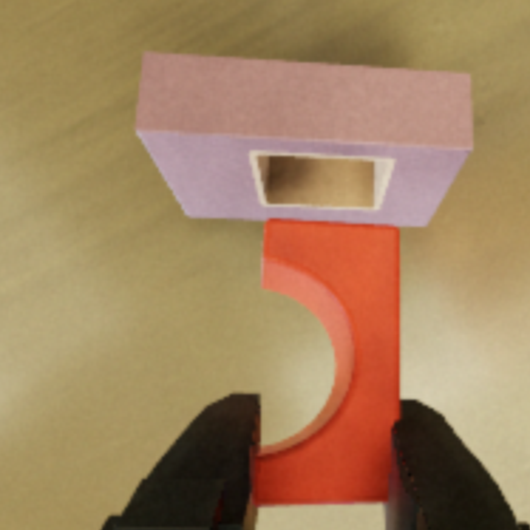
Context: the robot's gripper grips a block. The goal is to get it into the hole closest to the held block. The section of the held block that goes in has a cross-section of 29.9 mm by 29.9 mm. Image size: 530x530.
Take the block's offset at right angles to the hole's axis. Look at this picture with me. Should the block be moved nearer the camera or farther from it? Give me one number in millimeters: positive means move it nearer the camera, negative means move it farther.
-21.2 mm
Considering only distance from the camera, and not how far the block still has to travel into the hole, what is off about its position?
It is too close to the camera
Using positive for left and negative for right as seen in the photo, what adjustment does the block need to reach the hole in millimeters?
+1.6 mm
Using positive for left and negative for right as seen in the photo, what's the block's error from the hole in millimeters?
-1.6 mm
